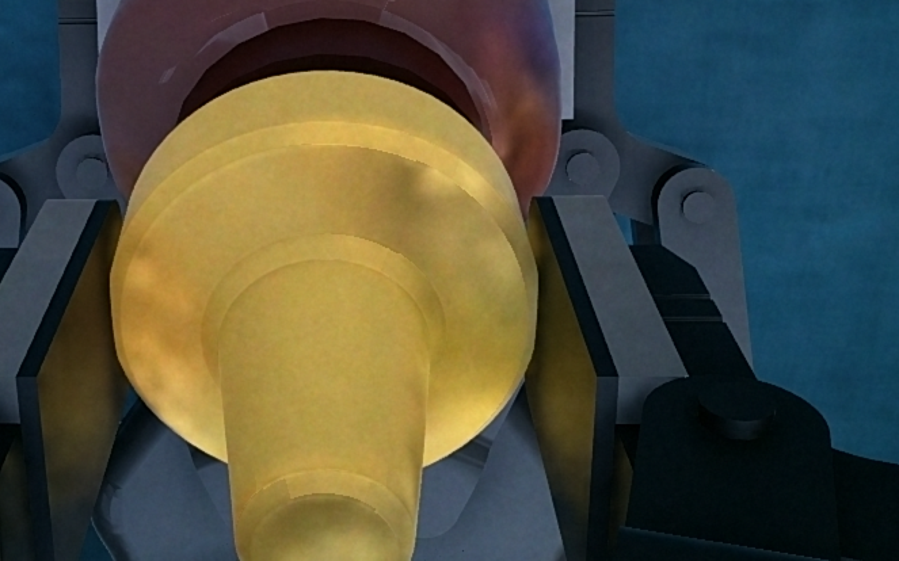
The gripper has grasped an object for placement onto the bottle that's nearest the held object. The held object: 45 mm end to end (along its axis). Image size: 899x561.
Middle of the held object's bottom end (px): (323, 249)
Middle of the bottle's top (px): (327, 202)
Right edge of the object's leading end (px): (525, 253)
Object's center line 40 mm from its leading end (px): (322, 522)
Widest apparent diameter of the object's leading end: 398 px
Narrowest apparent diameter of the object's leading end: 338 px
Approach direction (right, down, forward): [0.04, -0.50, 0.86]
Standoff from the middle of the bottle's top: 9.6 mm
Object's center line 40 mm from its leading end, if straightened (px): (317, 540)
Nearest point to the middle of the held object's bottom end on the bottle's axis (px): (326, 252)
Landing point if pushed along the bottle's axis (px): (324, 199)
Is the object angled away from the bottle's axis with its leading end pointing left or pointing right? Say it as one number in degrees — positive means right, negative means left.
-1
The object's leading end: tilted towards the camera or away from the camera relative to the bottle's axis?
Away
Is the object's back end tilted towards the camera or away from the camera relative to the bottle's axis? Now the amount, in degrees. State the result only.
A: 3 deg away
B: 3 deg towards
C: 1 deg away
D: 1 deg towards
B
